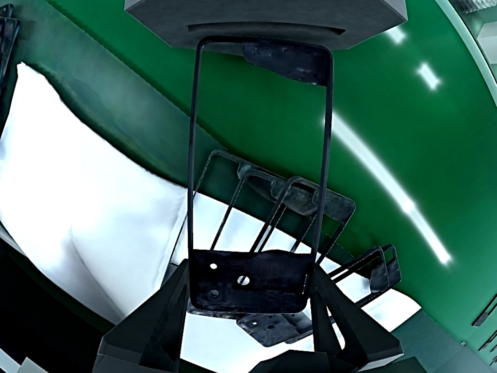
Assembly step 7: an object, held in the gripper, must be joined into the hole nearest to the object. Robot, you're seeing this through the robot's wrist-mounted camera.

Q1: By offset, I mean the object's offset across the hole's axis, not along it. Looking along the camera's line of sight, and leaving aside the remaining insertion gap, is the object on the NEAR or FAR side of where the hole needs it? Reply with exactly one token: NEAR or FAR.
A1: FAR
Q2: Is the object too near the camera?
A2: No
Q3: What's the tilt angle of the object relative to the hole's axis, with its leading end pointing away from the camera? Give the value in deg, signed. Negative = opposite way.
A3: 9
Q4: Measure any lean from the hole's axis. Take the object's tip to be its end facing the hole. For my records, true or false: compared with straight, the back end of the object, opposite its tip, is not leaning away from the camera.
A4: True
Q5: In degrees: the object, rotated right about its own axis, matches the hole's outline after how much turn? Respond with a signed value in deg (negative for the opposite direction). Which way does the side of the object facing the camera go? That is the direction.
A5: 0
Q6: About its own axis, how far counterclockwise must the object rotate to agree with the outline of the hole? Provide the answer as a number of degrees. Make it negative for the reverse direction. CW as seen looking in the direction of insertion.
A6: 0
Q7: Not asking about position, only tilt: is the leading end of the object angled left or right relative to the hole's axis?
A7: right
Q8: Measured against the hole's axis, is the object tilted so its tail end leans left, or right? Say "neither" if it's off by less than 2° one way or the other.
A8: left
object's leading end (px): [266, 39]
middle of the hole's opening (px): [266, 25]
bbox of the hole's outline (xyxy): [183, 25, 347, 35]
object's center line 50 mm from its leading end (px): [262, 123]
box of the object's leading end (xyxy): [203, 34, 328, 49]
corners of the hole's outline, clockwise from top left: [183, 25], [347, 29], [339, 35], [188, 31]
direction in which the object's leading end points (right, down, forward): [0.06, -0.98, -0.17]
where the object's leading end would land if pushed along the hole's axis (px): [266, 34]
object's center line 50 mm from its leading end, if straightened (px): [267, 123]
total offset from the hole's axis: 16.1 mm
